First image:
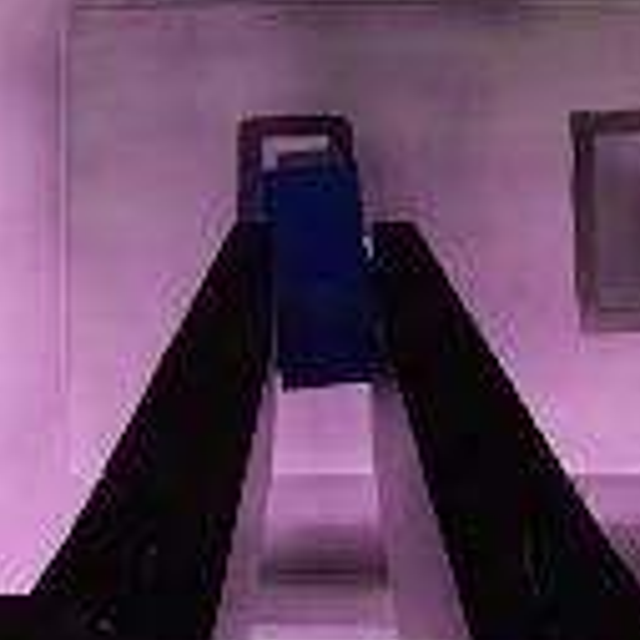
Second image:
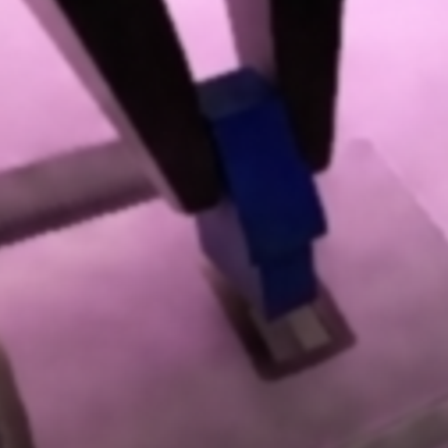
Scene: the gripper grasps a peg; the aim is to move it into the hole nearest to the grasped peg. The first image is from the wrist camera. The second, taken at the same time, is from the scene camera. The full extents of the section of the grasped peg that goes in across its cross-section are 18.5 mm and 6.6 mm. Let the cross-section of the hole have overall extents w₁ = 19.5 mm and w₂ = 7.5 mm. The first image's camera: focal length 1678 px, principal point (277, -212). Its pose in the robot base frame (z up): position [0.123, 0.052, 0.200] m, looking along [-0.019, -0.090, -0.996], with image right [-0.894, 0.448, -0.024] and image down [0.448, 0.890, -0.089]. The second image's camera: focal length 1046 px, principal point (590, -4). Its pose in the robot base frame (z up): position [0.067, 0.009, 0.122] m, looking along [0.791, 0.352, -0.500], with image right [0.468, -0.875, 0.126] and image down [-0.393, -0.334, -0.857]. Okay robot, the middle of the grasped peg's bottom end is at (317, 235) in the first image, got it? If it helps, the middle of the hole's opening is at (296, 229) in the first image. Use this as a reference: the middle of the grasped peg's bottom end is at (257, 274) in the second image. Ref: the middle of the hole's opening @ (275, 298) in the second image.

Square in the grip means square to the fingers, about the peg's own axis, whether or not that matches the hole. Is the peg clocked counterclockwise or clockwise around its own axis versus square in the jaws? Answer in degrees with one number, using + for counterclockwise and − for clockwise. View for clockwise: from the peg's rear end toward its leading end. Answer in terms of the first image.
7

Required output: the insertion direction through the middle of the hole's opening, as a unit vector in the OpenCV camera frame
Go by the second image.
[-0.13, 0.86, 0.50]

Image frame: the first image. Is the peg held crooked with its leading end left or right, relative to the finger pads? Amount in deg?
0°

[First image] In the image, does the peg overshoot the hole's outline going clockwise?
No.

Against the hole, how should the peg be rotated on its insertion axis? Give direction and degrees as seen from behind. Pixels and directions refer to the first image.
Clockwise 6°

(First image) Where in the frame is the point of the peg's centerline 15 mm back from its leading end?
(322, 289)

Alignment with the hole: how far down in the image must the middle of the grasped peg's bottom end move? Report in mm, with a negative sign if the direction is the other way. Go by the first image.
0

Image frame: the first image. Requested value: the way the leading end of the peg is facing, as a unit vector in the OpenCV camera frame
[-0.01, -0.08, 1.00]

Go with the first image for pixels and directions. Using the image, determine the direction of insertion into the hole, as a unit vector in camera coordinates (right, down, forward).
[0.02, 0.09, 1.00]

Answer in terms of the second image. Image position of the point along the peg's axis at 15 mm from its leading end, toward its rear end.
(242, 171)

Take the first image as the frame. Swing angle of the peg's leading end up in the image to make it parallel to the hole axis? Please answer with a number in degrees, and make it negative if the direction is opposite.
-9

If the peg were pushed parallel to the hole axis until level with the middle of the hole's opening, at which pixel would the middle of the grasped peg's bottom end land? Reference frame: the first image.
(317, 226)

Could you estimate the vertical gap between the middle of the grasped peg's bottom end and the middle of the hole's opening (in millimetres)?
6 mm

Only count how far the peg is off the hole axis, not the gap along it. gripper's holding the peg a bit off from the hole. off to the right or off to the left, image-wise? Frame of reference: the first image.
to the right

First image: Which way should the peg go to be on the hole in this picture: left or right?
left

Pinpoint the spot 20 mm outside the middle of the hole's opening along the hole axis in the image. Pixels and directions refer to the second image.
(271, 178)

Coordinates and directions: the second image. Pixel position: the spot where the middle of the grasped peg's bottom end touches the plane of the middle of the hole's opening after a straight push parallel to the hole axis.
(259, 307)

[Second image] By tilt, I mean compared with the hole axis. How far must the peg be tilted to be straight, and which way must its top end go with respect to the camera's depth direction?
8 degrees, top end toward the camera

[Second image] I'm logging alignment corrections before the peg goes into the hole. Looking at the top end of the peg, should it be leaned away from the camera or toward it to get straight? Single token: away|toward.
toward

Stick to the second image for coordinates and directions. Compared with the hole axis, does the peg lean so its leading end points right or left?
Right
